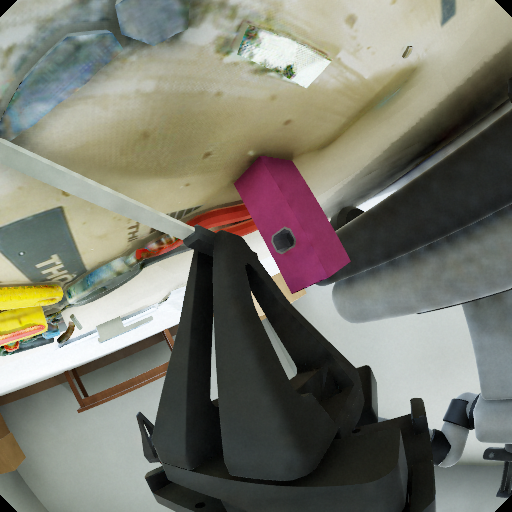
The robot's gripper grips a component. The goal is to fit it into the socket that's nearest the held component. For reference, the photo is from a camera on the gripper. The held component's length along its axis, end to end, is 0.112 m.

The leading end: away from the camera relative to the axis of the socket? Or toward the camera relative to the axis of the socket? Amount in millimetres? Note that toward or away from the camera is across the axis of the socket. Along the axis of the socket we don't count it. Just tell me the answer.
away, 4.3 mm

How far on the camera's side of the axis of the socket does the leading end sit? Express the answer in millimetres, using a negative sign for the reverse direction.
-4.3

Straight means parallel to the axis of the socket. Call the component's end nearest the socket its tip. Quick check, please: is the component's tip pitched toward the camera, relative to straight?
No

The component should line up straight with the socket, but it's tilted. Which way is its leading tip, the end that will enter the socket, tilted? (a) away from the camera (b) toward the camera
a

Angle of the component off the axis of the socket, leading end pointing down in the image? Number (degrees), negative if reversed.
26
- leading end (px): (251, 261)
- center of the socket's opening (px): (283, 240)
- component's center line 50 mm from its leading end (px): (160, 222)
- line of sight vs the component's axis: 39°
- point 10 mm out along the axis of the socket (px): (271, 244)
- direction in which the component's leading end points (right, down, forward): [0.57, 0.26, 0.78]
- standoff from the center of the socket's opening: 22.4 mm
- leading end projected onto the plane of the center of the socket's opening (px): (279, 251)
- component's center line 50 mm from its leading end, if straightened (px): (152, 296)
